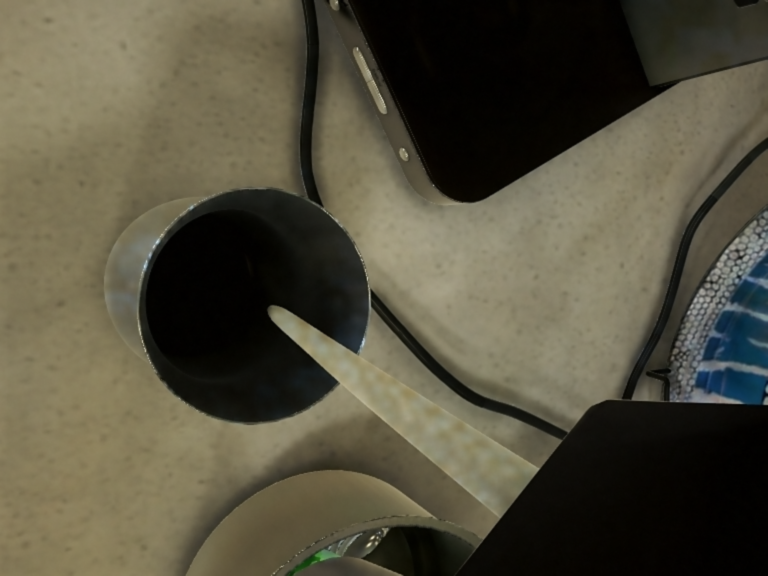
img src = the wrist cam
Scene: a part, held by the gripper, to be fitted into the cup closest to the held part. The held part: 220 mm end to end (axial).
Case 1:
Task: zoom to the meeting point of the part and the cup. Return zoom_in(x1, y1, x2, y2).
zoom_in(80, 90, 480, 490)
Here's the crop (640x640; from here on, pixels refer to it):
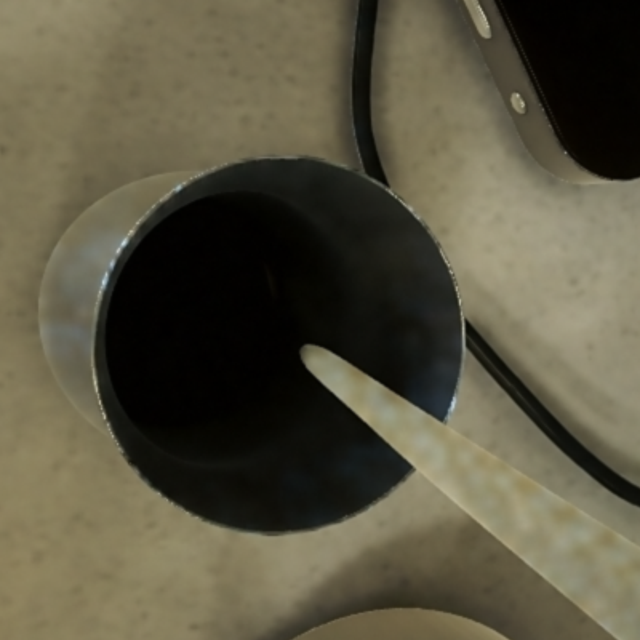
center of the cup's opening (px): (290,346)
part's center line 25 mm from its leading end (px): (326,366)
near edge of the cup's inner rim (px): (105,287)
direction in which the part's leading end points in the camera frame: [-0.30, -0.08, 0.95]
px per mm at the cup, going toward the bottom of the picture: 4.7
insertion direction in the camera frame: [-0.42, -0.06, 0.91]
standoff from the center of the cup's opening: 1.2 cm
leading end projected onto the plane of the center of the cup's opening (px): (290,346)

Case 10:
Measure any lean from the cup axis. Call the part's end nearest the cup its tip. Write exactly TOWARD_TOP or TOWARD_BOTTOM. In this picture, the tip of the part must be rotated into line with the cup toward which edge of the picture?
TOWARD_BOTTOM

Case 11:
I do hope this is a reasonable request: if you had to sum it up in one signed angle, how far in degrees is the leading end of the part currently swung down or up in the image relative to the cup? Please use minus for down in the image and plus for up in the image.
+3°

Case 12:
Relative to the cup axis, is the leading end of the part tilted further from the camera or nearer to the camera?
further

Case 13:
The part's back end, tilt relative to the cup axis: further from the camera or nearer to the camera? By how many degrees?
6 deg nearer
